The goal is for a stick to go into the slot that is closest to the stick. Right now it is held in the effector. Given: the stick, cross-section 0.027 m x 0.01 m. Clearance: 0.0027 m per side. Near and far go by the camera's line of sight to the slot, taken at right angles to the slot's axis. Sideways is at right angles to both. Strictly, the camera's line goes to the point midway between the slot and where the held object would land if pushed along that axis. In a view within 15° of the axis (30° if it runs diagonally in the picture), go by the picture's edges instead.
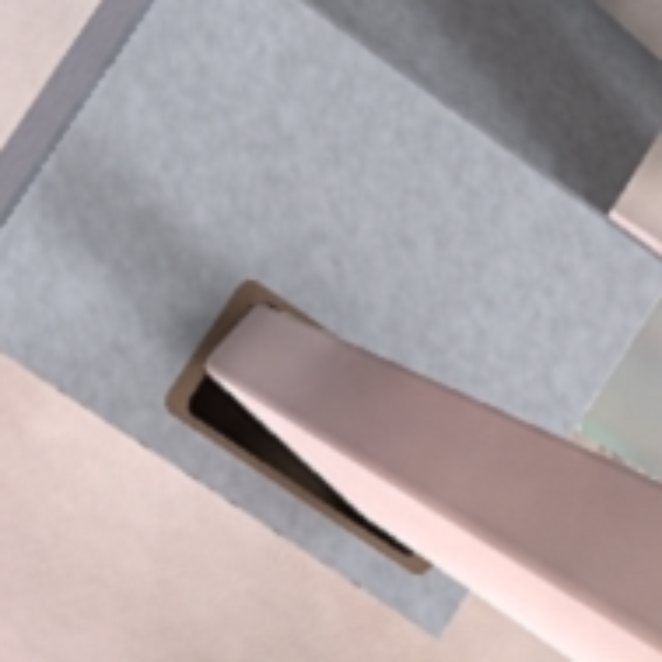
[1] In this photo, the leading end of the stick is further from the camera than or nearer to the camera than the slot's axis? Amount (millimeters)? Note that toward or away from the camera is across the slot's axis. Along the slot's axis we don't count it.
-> 3.3 mm nearer
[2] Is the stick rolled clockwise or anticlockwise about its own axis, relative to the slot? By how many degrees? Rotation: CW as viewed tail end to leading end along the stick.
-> 9 degrees clockwise
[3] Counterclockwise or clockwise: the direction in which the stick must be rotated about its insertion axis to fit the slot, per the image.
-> counterclockwise
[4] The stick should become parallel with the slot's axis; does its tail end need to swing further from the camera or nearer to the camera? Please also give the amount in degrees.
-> 0 degrees
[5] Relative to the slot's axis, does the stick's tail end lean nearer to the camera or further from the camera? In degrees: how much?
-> 0 degrees
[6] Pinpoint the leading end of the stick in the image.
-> [316, 411]
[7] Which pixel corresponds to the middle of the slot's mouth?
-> [335, 429]
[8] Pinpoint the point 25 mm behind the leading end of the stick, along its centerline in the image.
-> [371, 444]
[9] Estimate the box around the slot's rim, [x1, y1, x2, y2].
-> [182, 294, 484, 560]
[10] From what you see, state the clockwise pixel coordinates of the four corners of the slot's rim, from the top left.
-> [258, 294], [484, 448], [411, 560], [182, 409]
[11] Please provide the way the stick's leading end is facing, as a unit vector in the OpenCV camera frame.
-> [-0.25, -0.10, 0.96]
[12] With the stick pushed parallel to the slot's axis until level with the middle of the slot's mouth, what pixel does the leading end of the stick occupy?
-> [313, 410]
